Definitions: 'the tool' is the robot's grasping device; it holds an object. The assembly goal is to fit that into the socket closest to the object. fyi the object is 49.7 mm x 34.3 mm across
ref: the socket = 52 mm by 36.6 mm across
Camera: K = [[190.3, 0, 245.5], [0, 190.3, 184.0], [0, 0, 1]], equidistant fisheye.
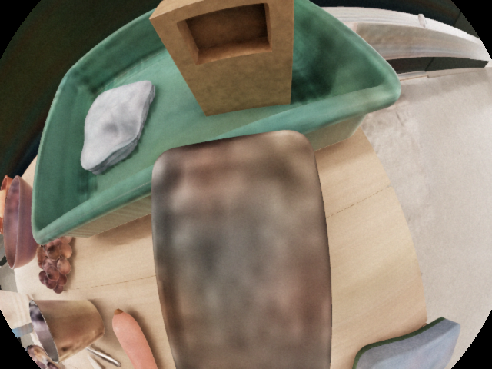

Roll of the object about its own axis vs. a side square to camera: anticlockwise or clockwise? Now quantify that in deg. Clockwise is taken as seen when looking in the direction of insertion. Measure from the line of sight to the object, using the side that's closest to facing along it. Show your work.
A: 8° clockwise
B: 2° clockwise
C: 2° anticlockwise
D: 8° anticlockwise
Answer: Across its leading end, its midline runs from (181, 165) to (292, 149)
Square to the camera, that would run from (178, 162) to (291, 152)
So it's rolled about 8° anticlockwise
=> D

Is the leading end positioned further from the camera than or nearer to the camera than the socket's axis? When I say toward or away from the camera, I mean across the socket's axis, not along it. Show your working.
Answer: Leading end at (234, 156), socket at (227, 34)
Gap along the axis ≈ 80.1 mm
Pushed straight in, it lands at (228, 40)
Its miss has a component of 5.7 px further from the camera
Scale that way ≈ 1.31 px/mm
Offset = 5.7 / 1.31 = 4.4 mm
=> further
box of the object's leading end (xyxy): [159, 125, 298, 177]
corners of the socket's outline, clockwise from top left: (175, 22), (268, 2), (272, 51), (195, 65)
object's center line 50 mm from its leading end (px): (248, 294)
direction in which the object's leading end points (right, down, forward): [-0.10, -0.96, 0.26]
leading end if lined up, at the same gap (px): (233, 151)
